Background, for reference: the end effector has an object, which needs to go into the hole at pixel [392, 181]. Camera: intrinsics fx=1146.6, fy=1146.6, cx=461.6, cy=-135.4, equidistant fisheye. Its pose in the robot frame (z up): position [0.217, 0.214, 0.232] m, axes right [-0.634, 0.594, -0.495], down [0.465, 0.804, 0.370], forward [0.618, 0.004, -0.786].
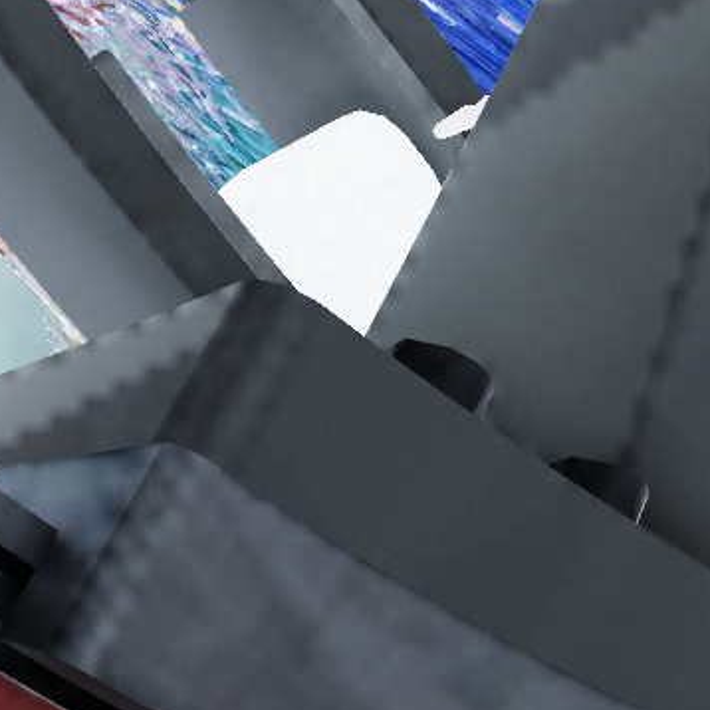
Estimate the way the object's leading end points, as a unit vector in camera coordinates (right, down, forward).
[-0.62, 0.47, 0.63]
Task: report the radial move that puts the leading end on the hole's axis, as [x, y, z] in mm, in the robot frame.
[0.0, 3.2, -1.2]
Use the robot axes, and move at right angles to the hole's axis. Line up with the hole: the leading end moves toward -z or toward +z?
-z
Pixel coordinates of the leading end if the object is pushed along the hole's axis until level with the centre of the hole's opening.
[370, 165]
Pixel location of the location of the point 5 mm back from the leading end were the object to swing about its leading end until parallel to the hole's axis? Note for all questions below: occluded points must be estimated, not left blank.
[469, 117]
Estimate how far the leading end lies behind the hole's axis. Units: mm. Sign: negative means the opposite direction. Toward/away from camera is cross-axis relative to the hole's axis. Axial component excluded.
-2
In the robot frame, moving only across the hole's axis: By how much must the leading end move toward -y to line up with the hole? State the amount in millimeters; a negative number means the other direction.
-3
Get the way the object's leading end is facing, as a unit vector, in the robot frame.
[1.00, 0.01, -0.01]
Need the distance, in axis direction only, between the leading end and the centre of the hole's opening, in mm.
13 mm
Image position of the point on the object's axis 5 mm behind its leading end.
[468, 117]
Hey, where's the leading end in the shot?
[439, 132]
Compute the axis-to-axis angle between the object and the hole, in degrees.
1°
